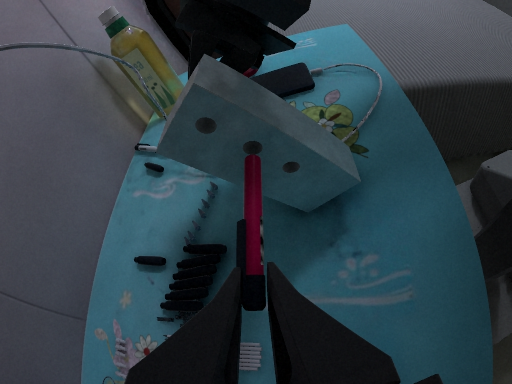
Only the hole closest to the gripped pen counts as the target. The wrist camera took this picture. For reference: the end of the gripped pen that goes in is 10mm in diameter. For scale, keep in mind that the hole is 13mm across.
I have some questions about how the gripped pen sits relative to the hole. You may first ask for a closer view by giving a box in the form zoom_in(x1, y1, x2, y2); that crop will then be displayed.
zoom_in(200, 110, 320, 230)
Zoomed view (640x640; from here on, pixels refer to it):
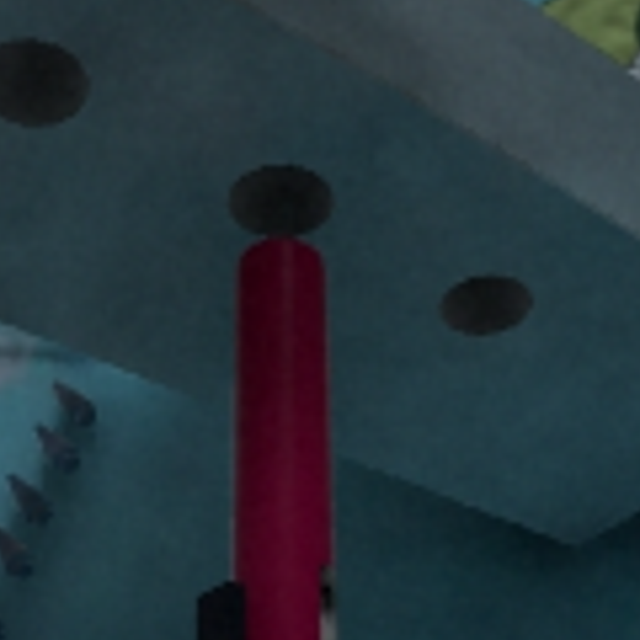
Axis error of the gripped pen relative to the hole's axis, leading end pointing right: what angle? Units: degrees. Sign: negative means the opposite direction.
0.4
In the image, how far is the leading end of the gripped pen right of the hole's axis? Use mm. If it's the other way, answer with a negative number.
0
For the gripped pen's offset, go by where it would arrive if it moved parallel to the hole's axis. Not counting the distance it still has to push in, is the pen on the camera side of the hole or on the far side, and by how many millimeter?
On the camera side, 4 mm.
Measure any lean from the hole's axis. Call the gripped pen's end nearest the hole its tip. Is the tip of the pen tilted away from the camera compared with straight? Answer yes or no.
no
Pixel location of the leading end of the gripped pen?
(280, 261)
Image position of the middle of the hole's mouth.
(280, 202)
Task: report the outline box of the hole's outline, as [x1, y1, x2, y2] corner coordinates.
[227, 164, 333, 238]
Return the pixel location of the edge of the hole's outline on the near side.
(280, 164)
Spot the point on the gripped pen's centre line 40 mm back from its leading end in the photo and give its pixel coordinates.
(283, 605)
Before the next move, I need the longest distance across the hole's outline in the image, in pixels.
106 px
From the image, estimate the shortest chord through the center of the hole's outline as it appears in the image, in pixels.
74 px
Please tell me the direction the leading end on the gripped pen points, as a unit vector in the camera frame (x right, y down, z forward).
[-0.01, -0.89, 0.45]
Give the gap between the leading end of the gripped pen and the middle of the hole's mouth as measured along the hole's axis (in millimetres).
13 mm
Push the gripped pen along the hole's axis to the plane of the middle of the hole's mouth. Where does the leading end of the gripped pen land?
(279, 179)
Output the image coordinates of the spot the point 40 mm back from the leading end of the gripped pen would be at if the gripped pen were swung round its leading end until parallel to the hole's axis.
(285, 584)
